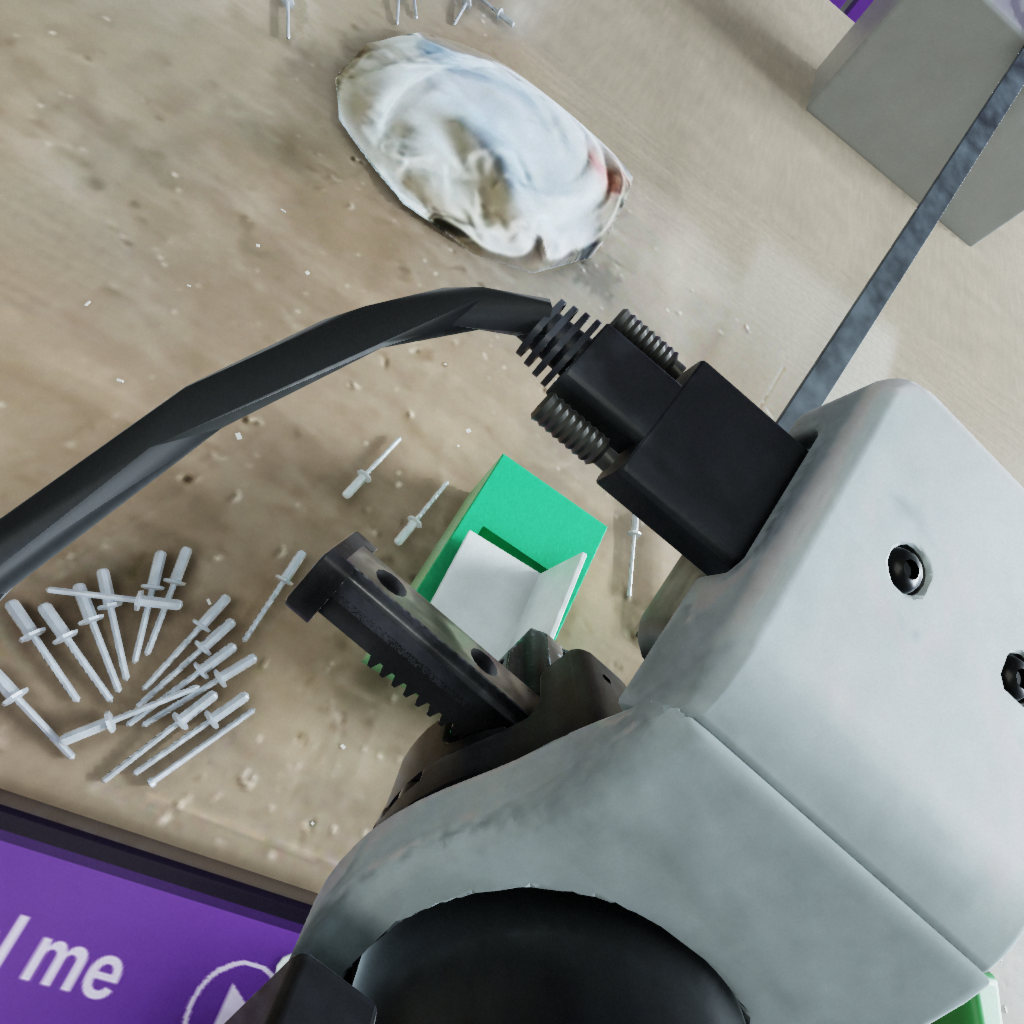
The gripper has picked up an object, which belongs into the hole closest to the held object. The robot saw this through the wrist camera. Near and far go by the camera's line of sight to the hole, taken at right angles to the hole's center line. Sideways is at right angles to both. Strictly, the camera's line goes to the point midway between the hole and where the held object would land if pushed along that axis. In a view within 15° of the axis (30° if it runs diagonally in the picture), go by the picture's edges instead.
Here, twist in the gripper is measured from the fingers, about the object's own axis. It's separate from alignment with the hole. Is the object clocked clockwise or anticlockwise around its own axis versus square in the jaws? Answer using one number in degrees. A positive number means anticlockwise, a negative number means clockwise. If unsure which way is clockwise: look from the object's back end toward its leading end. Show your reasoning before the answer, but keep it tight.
Across its leading end, its midline runs from (443, 578) to (521, 624)
Square in the fingers, that would run from (447, 571) to (517, 631)
So it's rolled about 10° anticlockwise
Final answer: 10

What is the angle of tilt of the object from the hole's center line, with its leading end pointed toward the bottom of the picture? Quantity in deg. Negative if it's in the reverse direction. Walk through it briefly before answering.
Leading end at (482, 601)
30 mm back along its center line: (516, 584)
If it were straight, that would be at (514, 583)
The difference has a component of 2.1 px toward the bottom of the picture
At about 3.18 px/mm, that's 2.1 / 3.18 = 0.7 mm
Its back end leans asin(0.7 / 30) = 1° that way, so its leading end points toward the top of the picture
Final answer: -1

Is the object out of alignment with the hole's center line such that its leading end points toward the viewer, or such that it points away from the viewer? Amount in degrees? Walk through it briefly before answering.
If it were straight, the object would be seen about 22° from end-on
It's seen about 23° from end-on
Its back end leans 23 - 22 = 1° away from the viewer, so its leading end points toward the viewer
Final answer: 1° toward

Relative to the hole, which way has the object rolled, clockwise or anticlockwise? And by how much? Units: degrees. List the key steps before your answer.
Across its leading end, its midline runs from (443, 578) to (521, 624)
Matched to the hole, that would run from (444, 575) to (520, 626)
So it's rolled about 3° anticlockwise
Final answer: 3° anticlockwise

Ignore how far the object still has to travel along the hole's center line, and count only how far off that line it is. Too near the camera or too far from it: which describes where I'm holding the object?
Too near the camera.

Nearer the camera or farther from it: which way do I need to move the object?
Farther from it.
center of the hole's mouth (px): (494, 595)
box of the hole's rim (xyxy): [426, 525, 554, 670]
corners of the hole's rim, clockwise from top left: (483, 525), (554, 574), (507, 670), (426, 618)

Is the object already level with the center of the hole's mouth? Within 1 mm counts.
no
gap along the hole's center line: 4.2 mm
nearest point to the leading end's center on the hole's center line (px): (498, 592)
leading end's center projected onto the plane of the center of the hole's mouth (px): (479, 604)
